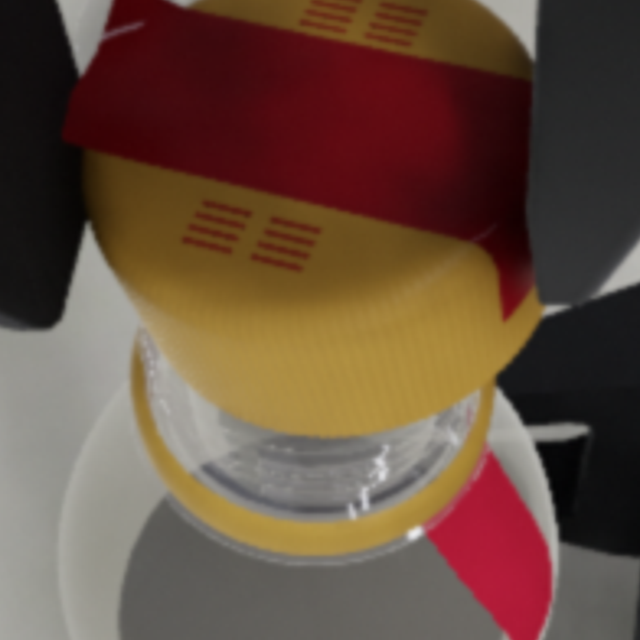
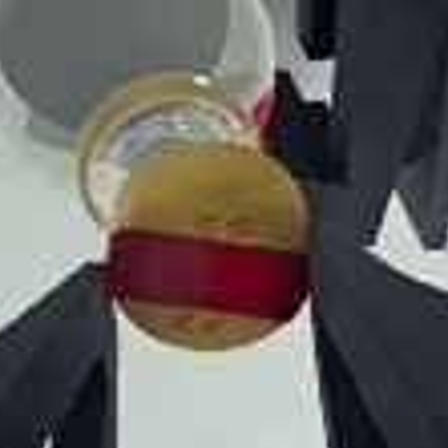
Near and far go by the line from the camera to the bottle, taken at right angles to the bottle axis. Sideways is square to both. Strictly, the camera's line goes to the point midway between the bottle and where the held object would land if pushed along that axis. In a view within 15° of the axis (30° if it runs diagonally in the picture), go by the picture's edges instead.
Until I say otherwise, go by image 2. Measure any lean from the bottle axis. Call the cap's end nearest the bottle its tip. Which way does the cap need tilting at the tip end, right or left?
Left
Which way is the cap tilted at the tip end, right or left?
Right
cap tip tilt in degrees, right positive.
12
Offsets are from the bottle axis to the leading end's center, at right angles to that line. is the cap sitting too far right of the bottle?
yes
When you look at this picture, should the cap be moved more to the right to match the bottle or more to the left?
left
